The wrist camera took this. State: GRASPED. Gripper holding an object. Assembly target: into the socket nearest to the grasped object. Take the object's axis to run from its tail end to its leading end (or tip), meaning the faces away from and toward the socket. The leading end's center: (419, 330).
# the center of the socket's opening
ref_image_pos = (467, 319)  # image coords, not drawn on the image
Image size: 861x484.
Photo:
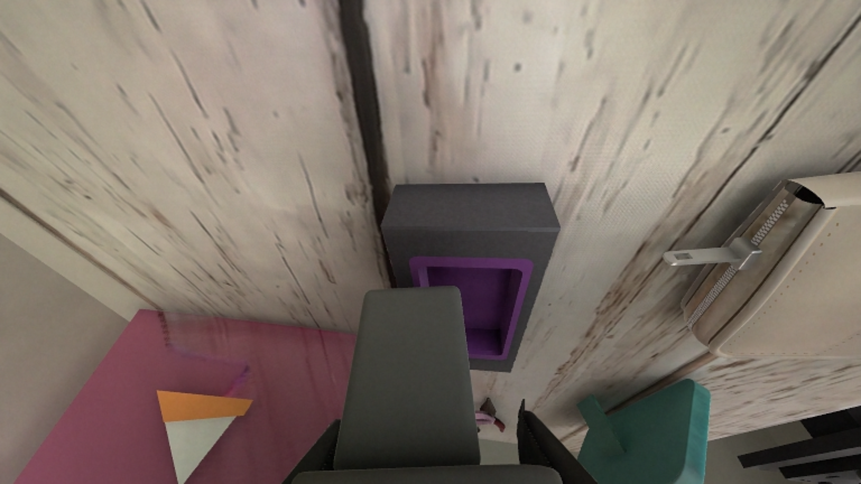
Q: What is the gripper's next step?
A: Tilt the object's tail end 7° left, pivoting on its leading end. Move the object 21.5 mm right and 1.9 mm toward the camera. Then slide it straight in.

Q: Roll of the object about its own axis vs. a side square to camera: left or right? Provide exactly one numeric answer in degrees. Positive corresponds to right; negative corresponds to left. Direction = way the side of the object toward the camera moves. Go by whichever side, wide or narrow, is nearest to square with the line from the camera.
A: -5

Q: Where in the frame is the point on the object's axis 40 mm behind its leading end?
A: (418, 438)

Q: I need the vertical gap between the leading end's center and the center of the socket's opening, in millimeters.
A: 6.7 mm

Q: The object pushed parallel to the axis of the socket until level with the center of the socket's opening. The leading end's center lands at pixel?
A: (421, 317)
